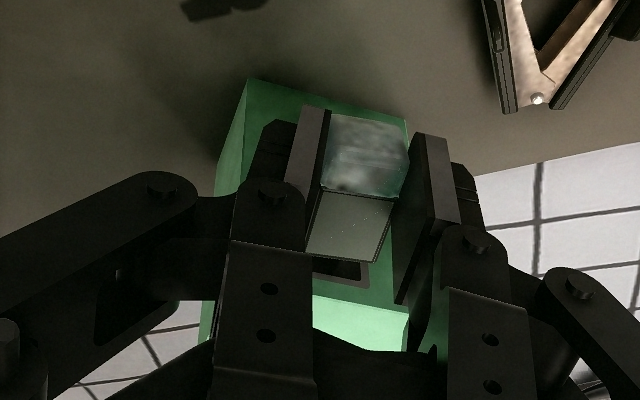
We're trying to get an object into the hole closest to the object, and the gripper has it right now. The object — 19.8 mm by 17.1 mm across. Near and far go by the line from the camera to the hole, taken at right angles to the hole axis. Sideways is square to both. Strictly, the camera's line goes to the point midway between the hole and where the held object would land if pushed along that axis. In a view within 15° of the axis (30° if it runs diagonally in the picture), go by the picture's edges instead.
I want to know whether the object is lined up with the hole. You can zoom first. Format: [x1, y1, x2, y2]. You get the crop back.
[190, 80, 430, 320]
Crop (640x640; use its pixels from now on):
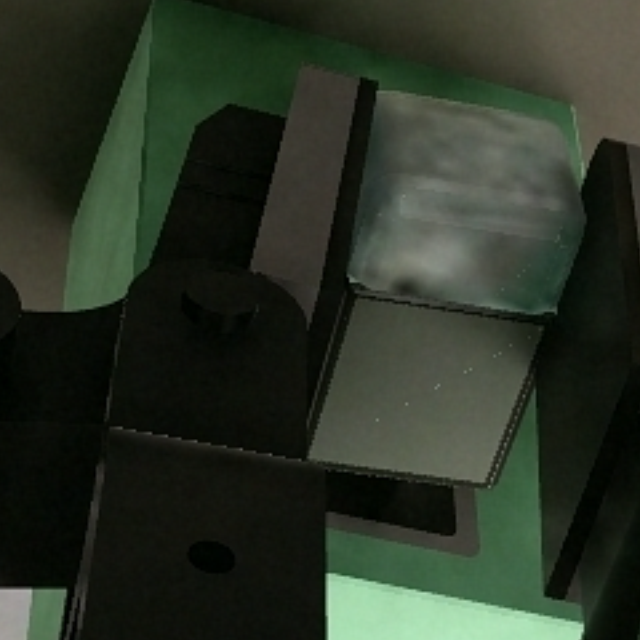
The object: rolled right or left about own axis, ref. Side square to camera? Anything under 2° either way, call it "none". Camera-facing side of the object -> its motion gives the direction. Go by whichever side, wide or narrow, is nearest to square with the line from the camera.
right
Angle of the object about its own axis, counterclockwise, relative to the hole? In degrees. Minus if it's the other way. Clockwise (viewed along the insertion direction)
0
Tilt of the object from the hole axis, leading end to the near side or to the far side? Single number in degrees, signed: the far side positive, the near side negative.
-4
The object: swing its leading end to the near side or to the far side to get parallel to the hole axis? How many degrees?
4° to the far side
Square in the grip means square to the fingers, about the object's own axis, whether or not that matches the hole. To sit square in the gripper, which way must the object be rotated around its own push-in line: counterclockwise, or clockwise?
It must be rotated clockwise, by 9 degrees.
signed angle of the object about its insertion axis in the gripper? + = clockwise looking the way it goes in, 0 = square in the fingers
-9°
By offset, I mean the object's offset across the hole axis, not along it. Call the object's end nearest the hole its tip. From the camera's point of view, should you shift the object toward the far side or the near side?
The far side
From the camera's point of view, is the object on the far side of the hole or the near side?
The near side
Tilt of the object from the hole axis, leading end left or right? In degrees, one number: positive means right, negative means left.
9
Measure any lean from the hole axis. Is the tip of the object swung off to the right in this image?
Yes.
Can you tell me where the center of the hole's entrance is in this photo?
(346,437)
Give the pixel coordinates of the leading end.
(386,421)
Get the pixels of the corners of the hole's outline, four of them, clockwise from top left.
(240,341), (445,388), (457,538), (237,492)
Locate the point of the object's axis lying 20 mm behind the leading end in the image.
(440,257)
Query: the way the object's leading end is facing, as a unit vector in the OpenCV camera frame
[-0.23, 0.76, 0.61]
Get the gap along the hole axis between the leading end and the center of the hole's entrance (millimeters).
6.0
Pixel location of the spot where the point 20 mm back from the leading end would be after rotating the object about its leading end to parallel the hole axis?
(466,280)
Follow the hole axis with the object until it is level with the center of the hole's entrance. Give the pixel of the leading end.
(364,460)
